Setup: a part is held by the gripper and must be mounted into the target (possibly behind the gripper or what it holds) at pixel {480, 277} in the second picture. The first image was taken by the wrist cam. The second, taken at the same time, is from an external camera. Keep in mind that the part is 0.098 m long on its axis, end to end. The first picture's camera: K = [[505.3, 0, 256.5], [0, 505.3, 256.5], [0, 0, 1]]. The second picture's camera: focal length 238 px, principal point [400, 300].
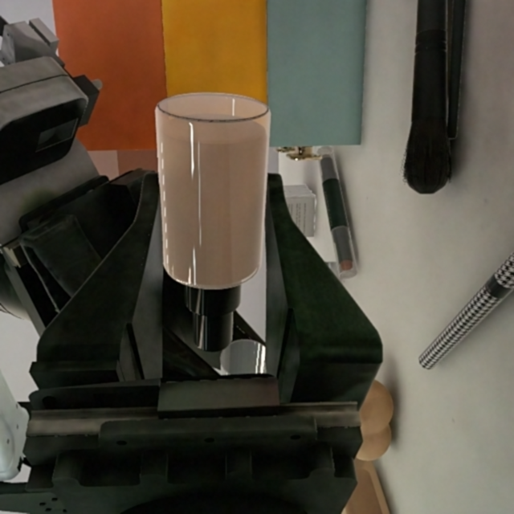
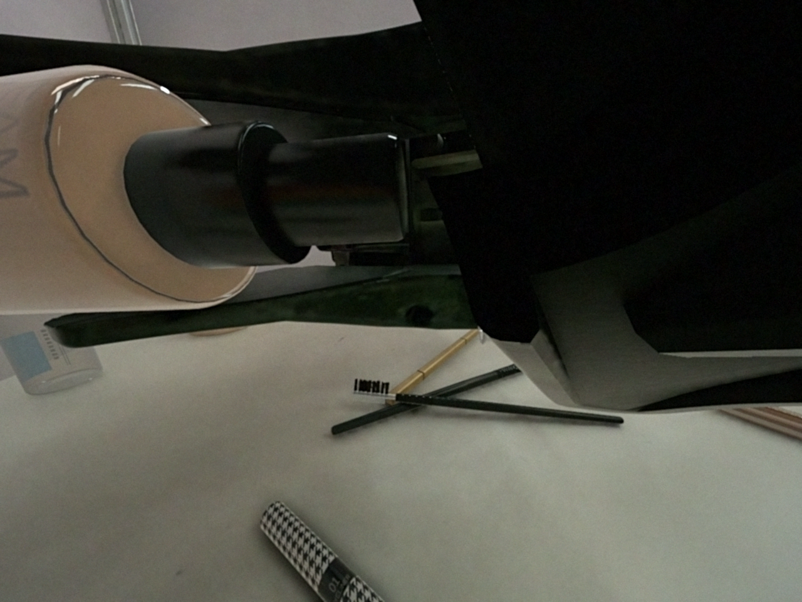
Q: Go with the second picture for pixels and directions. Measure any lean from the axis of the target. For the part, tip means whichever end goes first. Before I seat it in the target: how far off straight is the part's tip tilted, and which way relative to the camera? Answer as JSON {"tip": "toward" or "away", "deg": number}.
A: {"tip": "away", "deg": 9}
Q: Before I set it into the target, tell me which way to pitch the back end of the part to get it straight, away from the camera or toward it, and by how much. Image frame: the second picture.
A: Away from the camera by 9°
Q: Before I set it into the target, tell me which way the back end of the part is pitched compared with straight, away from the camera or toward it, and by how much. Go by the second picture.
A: Toward the camera by 9°
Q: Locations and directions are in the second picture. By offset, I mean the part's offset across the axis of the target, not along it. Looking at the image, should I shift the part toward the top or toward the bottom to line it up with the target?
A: Shift it toward the bottom of the image.
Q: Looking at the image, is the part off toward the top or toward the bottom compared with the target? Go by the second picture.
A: It's off toward the top of the image.
